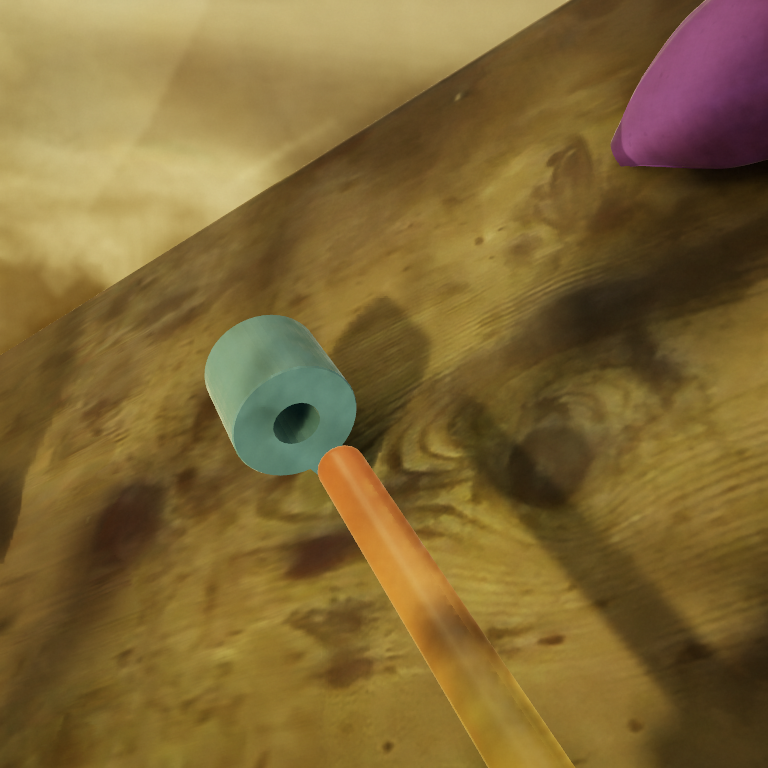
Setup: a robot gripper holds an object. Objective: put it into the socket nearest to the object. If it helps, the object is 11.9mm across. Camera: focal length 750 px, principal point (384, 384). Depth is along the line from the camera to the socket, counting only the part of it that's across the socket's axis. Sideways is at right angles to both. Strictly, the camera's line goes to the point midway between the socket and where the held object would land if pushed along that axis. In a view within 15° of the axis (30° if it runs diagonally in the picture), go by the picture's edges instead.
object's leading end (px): (336, 460)
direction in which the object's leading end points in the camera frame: [-0.42, -0.52, 0.74]
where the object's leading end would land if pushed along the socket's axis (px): (293, 392)
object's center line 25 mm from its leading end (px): (379, 527)
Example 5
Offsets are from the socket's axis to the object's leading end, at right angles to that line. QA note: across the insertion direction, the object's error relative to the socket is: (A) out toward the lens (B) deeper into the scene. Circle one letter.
A
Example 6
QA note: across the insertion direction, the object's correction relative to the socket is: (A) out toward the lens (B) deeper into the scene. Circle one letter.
B
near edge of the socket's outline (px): (286, 407)
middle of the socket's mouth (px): (296, 423)
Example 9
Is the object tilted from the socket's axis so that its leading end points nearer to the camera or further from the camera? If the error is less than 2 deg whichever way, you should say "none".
none
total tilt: 1 deg
